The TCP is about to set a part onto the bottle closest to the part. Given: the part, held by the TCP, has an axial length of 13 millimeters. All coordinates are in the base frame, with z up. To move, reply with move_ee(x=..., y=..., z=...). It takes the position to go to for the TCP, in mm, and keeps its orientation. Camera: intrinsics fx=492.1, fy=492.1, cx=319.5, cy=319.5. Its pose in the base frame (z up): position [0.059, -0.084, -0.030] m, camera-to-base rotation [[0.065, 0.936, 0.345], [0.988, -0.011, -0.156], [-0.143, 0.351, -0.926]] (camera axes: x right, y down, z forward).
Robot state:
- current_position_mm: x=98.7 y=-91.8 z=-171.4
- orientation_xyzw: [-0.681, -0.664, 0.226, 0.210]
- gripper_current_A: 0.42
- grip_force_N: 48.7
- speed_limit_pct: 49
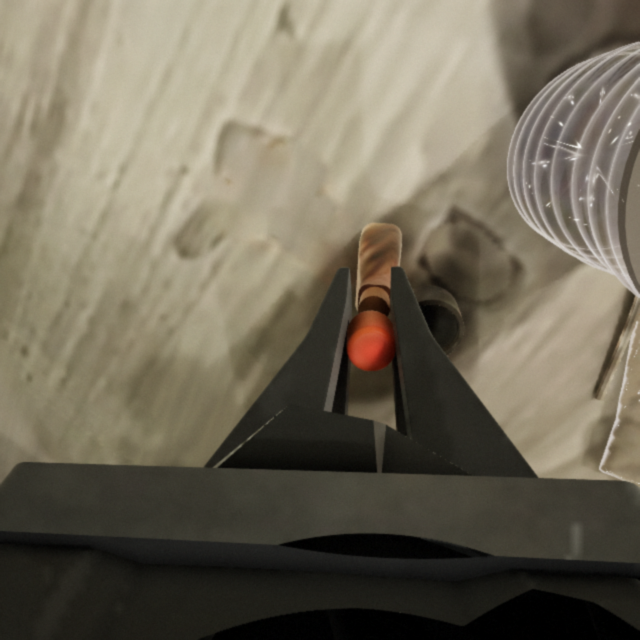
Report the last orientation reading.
[-0.681, -0.664, 0.226, 0.210]

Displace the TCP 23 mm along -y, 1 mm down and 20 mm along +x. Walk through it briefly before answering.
Now at x=98.7 y=-91.8 z=-171.4
Move by x=20.0 y=-23.0 z=-1.0
x: 98.7 + 20.0 = 118.7
y: -91.8 - 23.0 = -114.8
z: -171.4 - 1.0 = -172.4
Answer: move_ee(x=118.7, y=-114.8, z=-172.4)
